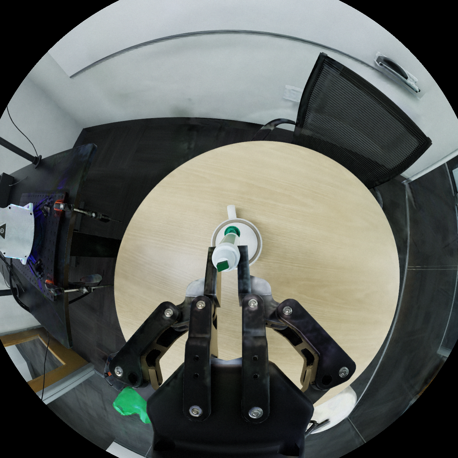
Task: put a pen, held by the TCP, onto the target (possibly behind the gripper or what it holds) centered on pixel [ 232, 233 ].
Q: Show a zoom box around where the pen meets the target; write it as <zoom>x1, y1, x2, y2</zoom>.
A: <zoom>200, 190, 300, 290</zoom>
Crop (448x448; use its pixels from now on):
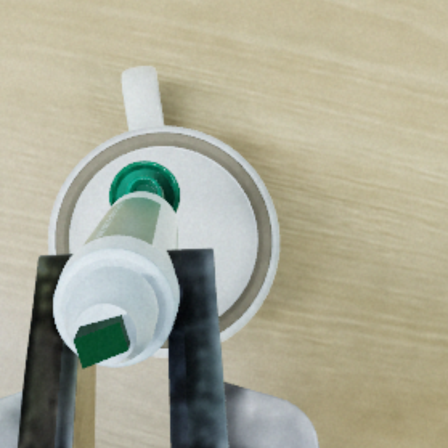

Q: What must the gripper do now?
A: Tilt the pen's rear end 12° up in the image, pivoting on its bottom. Shift the pen 9.3 mm up in the image. Then slide it straight on.
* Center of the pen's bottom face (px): (141, 228)
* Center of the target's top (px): (143, 193)
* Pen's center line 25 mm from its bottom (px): (136, 241)
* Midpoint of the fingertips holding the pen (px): (129, 289)
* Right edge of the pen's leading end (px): (178, 227)
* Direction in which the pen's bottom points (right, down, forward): [0.05, -0.05, 1.00]

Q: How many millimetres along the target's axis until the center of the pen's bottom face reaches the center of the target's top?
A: Can't tell exactly when looking along the axis: about 1 to 22 mm. A look from the side would settle it.
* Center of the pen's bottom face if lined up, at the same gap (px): (142, 190)
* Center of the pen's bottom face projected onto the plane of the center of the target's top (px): (142, 229)
